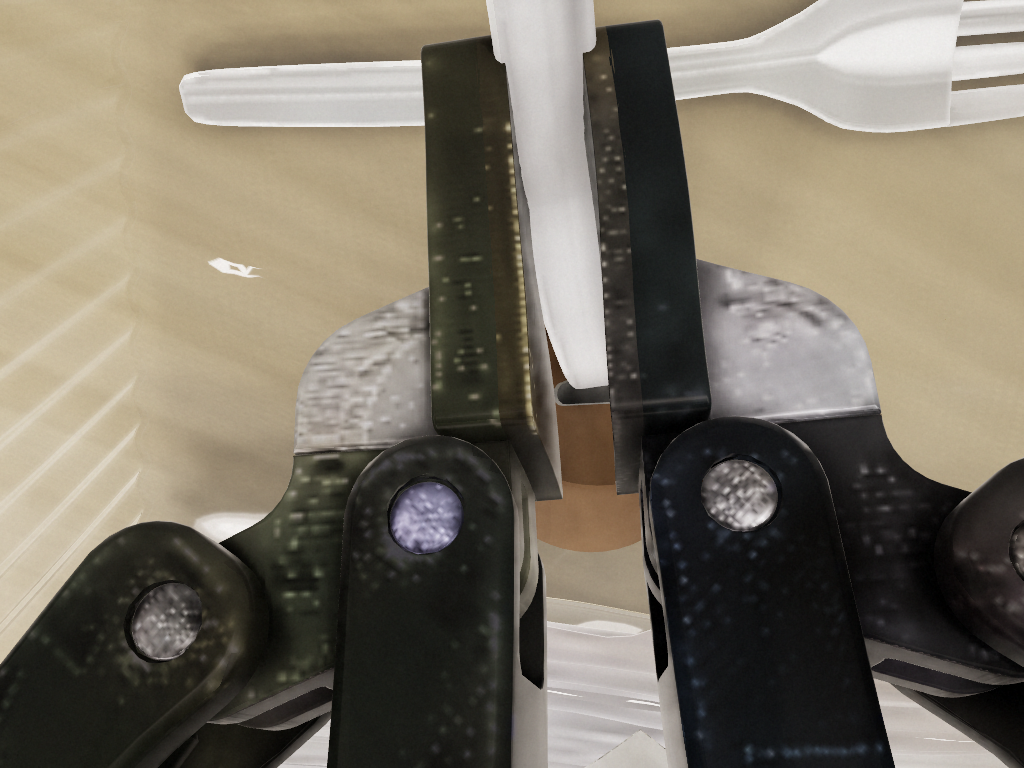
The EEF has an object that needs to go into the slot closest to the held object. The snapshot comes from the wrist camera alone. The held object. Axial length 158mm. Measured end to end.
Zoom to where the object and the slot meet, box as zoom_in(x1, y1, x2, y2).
zoom_in(480, 240, 750, 510)
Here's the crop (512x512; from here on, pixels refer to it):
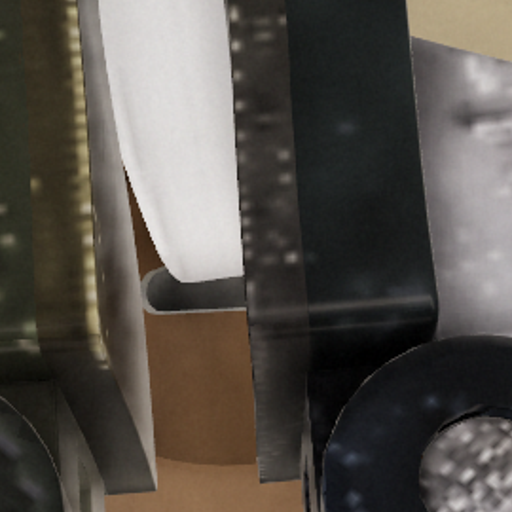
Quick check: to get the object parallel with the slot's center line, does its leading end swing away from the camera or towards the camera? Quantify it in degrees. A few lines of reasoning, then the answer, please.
Leading end at [221, 272]
30 mm back along its center line: [181, 84]
If it were straight, that would be at [246, 16]
The difference has a component of 64.4 px towards the camera
At about 10.95 px/mm, that's 64.4 / 10.95 = 5.9 mm
Its back end leans asin(5.9 / 30) = 11° that way, so its leading end points away from the camera
Answer: towards, 11°
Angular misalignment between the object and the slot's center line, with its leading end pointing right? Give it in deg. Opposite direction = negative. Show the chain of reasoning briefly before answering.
Leading end at [221, 272]
30 mm back along its center line: [181, 84]
If it were straight, that would be at [246, 16]
The difference has a component of 57.3 px left
At about 14.86 px/mm, that's 57.3 / 14.86 = 3.9 mm
Its back end leans asin(3.9 / 30) = 7° that way, so its leading end points right
Answer: 7
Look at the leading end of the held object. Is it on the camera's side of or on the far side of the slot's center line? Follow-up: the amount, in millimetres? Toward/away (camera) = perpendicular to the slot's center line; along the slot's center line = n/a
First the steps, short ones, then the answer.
Leading end at [221, 272], slot at [215, 285]
Gap along the axis ≈ 1.2 mm
Pushed straight in, it lands at [221, 280]
Its miss has a component of 5.3 px away from the camera
Scale that way ≈ 9.88 px/mm
Offset = 5.3 / 9.88 = 0.5 mm
Answer: far side, 0.5 mm
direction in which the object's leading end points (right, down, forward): [0.17, 0.42, 0.89]
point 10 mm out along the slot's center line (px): [222, 211]
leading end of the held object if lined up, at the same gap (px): [216, 277]
